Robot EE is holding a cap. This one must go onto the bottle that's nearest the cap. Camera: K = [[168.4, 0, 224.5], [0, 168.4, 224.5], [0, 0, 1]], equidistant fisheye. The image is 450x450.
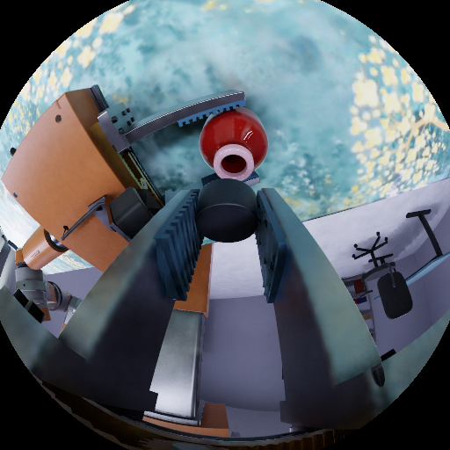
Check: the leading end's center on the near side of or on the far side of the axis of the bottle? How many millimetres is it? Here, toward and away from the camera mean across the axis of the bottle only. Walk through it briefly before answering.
Leading end at (227, 201), bottle at (233, 166)
Gap along the axis ≈ 23.6 mm
Pushed straight on, it lands at (228, 171)
Its miss has a component of 4.5 px to the far side
Scale that way ≈ 1.53 px/mm
Offset = 4.5 / 1.53 = 2.9 mm
Final answer: 2.9 mm to the far side
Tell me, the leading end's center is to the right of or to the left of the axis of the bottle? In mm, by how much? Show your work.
Leading end at (227, 201), bottle at (233, 166)
Gap along the axis ≈ 23.6 mm
Pushed straight on, it lands at (228, 171)
Its miss has a component of 4.6 px left
Scale that way ≈ 1.87 px/mm
Offset = 4.6 / 1.87 = 2.5 mm
Final answer: 2.5 mm left
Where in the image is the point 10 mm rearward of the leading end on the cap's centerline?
(226, 219)
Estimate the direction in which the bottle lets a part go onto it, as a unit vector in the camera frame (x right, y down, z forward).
[0.04, -0.80, 0.60]
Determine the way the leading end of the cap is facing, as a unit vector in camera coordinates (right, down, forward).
[0.04, -0.78, 0.62]
